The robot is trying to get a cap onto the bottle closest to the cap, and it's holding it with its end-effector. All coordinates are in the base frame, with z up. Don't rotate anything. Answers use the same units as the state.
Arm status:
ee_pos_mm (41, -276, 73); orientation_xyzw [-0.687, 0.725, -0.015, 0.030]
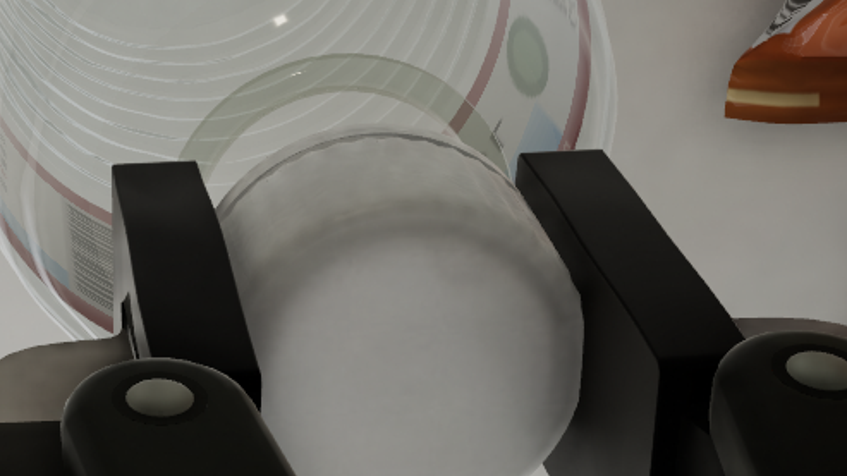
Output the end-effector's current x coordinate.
41
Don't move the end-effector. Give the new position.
(41, -276, 73)
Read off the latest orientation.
[-0.687, 0.725, -0.015, 0.030]
